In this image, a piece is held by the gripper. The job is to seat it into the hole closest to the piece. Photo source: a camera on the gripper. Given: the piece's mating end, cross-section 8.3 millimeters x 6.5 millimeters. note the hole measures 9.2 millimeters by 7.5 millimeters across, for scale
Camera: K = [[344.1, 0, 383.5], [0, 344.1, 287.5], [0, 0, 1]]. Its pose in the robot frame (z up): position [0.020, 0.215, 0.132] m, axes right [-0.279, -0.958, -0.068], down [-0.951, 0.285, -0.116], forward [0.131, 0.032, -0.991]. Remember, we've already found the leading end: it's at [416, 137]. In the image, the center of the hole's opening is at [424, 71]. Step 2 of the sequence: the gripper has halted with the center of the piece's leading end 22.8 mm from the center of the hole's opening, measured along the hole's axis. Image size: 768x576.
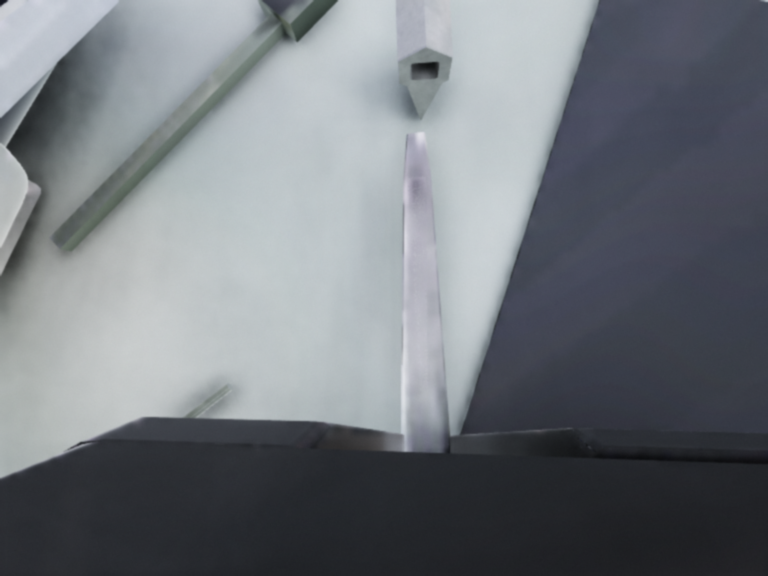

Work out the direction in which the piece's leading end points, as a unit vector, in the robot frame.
[0.96, -0.26, -0.09]
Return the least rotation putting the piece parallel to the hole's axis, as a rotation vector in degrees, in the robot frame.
[-1, -5, 1]
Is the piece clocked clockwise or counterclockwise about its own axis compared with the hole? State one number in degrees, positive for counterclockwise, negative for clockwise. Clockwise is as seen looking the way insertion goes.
4
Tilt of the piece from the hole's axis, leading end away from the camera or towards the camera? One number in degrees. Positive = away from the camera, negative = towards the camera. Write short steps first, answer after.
If it were straight, the piece would be seen about 60° from end-on
It's seen about 55° from end-on
Its back end leans 60 - 55 = 5° towards the camera, so its leading end points away from the camera
So: 5
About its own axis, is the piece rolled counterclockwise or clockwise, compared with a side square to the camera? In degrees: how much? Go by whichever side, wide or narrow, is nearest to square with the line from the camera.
Counterclockwise, 1 deg
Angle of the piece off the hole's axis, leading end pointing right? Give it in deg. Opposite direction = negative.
0
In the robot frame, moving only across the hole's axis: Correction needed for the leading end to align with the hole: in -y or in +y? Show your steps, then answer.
Move right ≈ 3.6 mm, along [-0.25, -0.97, 0.06]
Move away from the camera ≈ 0.1 mm, along [-0.02, -0.06, -1.00]
y: 3.6 × -0.97 + 0.1 × -0.06 = -3.5 mm
So: -y
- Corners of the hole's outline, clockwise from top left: [410, 63], [439, 61], [437, 78], [410, 80]
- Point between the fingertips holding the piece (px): [426, 460]
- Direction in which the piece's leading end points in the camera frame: [-0.01, -0.98, 0.21]
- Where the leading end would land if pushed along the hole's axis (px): [413, 72]
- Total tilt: 5 deg
